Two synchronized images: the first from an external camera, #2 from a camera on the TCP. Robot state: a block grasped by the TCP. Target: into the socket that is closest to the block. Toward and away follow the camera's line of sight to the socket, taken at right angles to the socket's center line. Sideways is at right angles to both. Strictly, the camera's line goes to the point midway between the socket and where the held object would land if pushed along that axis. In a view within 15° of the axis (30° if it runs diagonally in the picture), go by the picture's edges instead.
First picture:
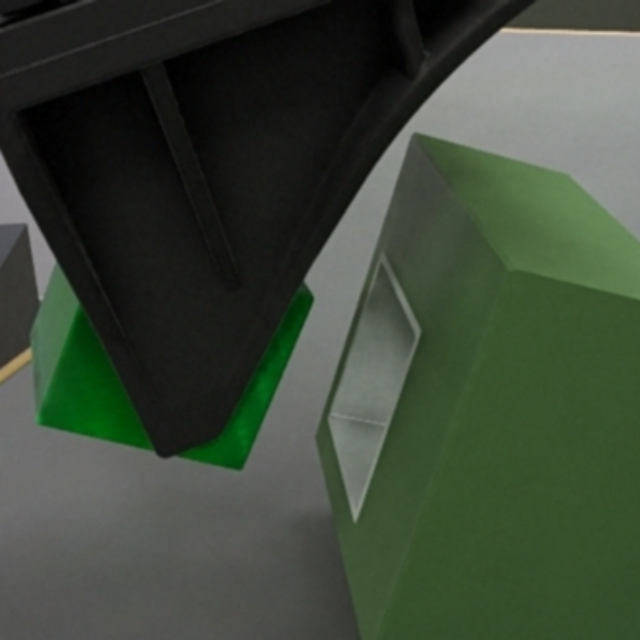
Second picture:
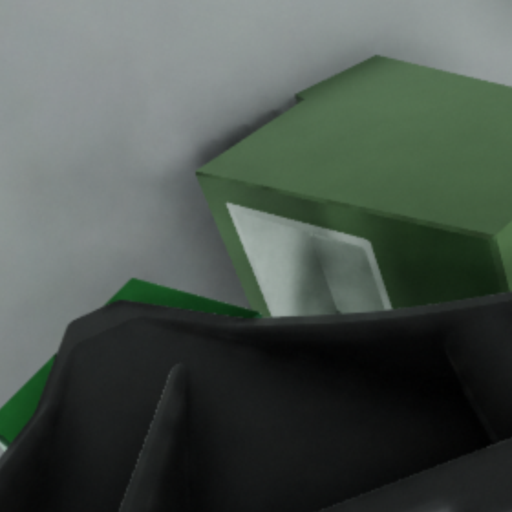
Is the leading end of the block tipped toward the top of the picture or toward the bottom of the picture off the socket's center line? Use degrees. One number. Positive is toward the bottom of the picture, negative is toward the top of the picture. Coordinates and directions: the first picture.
3.4
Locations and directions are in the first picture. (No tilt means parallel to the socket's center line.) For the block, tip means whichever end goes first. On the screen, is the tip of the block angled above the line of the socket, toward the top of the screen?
No
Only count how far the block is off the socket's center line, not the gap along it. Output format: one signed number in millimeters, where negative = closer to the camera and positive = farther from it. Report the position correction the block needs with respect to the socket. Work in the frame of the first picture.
-2.6
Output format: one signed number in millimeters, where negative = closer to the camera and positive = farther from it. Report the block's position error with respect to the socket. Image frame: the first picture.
2.6
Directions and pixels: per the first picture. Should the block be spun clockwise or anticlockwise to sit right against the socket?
clockwise
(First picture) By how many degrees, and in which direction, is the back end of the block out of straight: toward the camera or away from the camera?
9.0°, toward the camera
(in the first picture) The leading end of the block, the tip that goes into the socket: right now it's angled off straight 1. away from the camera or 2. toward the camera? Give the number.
1
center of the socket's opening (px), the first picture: (369, 379)
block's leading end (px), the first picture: (258, 344)
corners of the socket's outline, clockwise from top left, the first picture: (381, 260), (416, 336), (356, 511), (331, 415)
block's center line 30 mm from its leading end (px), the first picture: (112, 303)
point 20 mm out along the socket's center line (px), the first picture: (274, 359)
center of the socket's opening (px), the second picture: (321, 307)
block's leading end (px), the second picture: (237, 366)
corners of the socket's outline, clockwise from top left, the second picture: (233, 211), (364, 247), (420, 416), (290, 351)
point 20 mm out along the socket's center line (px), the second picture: (251, 366)
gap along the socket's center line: 23.3 mm
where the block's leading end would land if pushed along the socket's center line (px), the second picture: (320, 296)
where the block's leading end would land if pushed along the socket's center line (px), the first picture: (368, 367)
